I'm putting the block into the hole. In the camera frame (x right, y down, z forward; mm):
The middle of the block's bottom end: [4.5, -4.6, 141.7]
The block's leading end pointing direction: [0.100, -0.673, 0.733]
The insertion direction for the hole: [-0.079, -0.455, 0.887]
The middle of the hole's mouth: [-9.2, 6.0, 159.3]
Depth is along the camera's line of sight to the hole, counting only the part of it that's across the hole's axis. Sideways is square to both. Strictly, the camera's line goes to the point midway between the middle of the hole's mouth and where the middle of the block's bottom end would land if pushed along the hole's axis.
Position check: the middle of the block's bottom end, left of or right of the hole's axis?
right
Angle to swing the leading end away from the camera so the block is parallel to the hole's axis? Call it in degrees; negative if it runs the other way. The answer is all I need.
14.3
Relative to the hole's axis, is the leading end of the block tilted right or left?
right
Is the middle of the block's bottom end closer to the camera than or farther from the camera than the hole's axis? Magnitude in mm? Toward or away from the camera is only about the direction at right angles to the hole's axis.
closer, 15.8 mm
